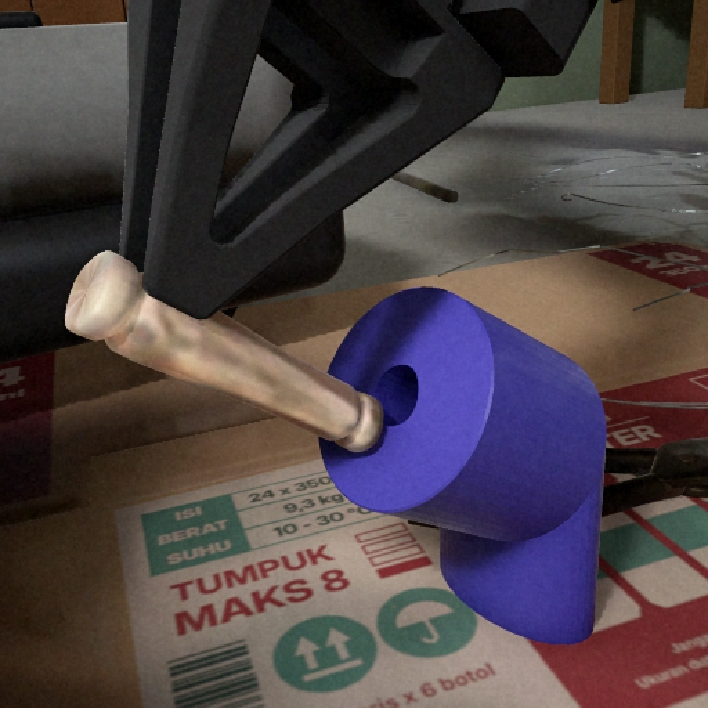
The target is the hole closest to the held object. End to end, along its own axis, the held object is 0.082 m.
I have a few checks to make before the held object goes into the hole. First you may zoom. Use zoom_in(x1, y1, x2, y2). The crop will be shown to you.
zoom_in(170, 270, 460, 560)
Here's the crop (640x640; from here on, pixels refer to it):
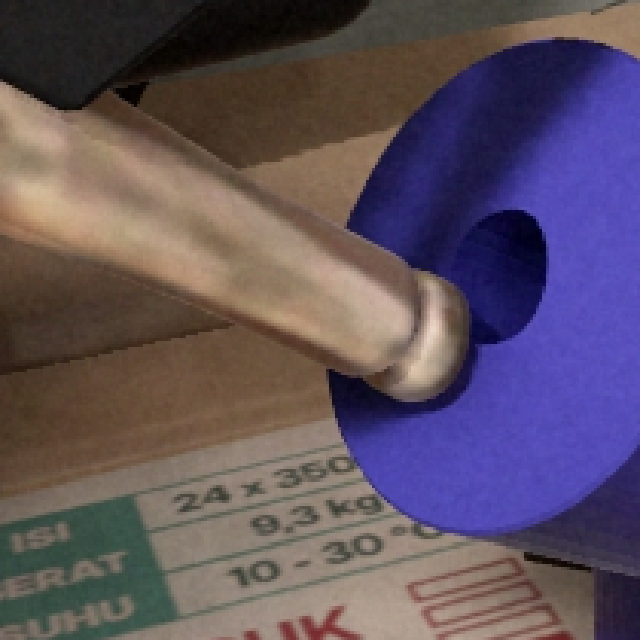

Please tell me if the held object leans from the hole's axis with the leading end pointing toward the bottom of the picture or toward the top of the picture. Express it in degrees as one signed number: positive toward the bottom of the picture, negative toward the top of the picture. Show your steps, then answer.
Leading end at (427, 343)
50 mm back along its center line: (102, 183)
If it were straight, that would be at (78, 226)
The difference has a component of 48.8 px toward the top of the picture
At about 10.16 px/mm, that's 48.8 / 10.16 = 4.8 mm
Its tail end leans asin(4.8 / 50) = 6° that way, so its leading end points toward the bottom of the picture
=> 6

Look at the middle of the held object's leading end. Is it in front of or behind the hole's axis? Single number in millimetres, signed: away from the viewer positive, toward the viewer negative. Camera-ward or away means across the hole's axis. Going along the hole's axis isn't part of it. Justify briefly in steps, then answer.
Leading end at (427, 343), hole at (497, 276)
Gap along the axis ≈ 2.2 mm
Pushed straight in, it lands at (440, 347)
Its miss has a component of 29.7 px away from the viewer
Scale that way ≈ 5.94 px/mm
Offset = 29.7 / 5.94 = 5.0 mm
=> 5.0

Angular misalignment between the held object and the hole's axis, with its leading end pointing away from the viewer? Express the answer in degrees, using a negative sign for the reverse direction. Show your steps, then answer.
If it were straight, the held object would be seen about 47° from end-on
It's seen about 46° from end-on
Its tail end leans 47 - 46 = 1° toward the viewer, so its leading end points away from the viewer
=> 1

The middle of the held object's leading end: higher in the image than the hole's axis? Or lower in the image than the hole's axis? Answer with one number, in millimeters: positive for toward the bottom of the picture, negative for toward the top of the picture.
10.1

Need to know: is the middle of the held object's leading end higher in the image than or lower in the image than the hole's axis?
lower
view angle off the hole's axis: 45 deg
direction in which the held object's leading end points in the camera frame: [0.65, 0.38, 0.66]
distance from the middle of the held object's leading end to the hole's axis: 11.3 mm
